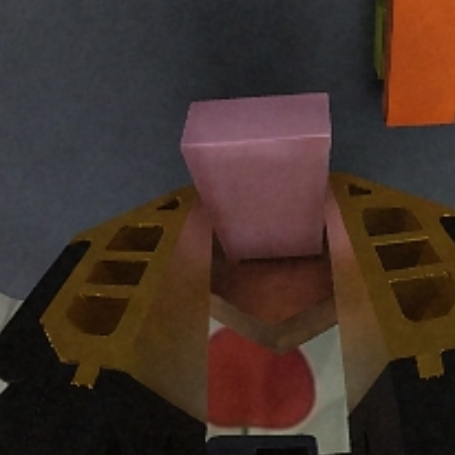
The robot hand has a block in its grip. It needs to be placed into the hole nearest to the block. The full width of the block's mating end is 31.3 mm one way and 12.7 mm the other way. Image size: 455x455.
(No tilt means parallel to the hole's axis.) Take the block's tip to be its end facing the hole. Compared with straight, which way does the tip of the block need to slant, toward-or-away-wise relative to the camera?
Toward the camera

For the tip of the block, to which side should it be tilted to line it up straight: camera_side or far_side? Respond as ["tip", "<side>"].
["tip", "camera_side"]
